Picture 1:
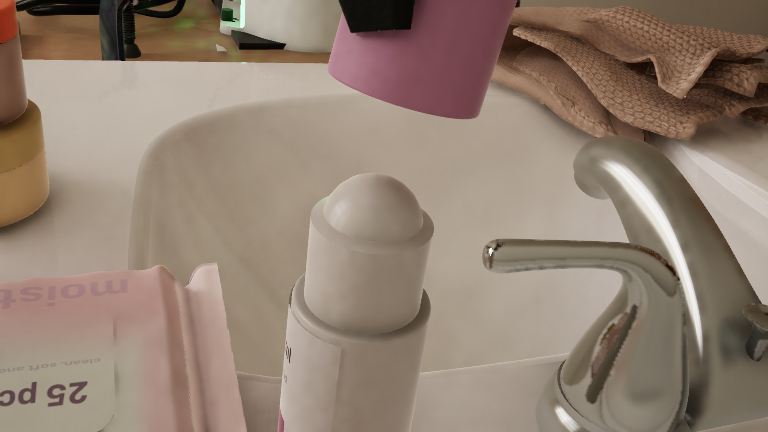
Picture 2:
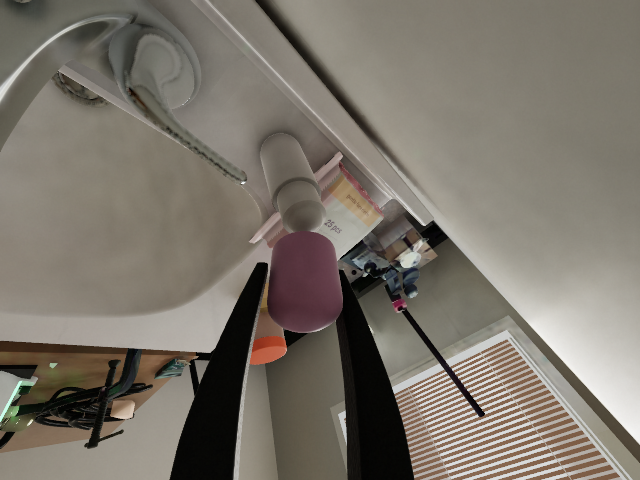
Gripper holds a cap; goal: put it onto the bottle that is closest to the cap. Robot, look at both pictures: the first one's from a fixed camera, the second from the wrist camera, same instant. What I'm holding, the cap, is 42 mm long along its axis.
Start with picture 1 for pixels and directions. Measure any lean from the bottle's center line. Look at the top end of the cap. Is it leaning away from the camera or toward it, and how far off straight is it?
Away from the camera, 9 degrees

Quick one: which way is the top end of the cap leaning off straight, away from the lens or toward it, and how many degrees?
Away from the lens, 9°

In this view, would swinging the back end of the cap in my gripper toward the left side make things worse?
No

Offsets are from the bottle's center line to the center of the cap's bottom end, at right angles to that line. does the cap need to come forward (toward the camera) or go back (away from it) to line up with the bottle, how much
forward, 7 mm

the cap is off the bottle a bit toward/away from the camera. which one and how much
away, 7 mm
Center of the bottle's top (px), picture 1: (378, 179)
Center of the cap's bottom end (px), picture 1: (403, 91)
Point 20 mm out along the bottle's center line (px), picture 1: (389, 99)
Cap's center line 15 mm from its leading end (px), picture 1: (422, 27)
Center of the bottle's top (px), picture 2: (308, 230)
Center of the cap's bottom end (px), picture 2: (304, 255)
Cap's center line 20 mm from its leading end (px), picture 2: (304, 282)
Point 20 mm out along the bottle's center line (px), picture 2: (317, 252)
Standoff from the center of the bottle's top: 20 mm
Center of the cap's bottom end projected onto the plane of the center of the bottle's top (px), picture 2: (296, 232)
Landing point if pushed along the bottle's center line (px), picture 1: (392, 167)
